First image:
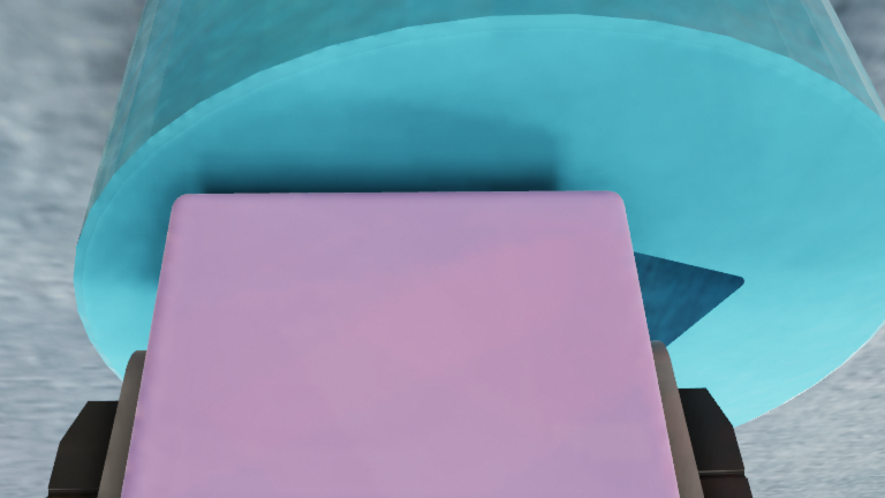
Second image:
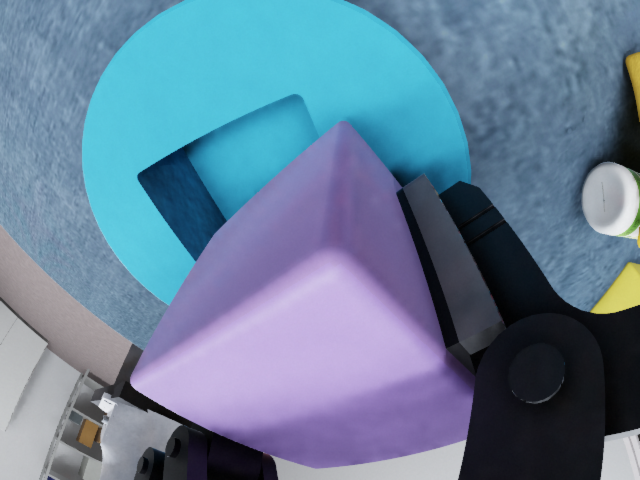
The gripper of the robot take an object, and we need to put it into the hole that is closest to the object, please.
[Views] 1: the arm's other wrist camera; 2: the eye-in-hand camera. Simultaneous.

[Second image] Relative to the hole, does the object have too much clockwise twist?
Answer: No.
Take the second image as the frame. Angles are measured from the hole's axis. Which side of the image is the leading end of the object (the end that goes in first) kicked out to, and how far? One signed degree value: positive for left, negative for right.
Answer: -3°
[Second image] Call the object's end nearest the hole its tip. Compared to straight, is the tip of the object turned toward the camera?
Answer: No
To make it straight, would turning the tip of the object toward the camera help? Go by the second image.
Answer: Yes
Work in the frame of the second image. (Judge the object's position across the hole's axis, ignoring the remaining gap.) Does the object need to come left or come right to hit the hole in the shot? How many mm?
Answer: Left, 24.9 mm
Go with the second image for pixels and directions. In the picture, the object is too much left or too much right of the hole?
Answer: Too much right
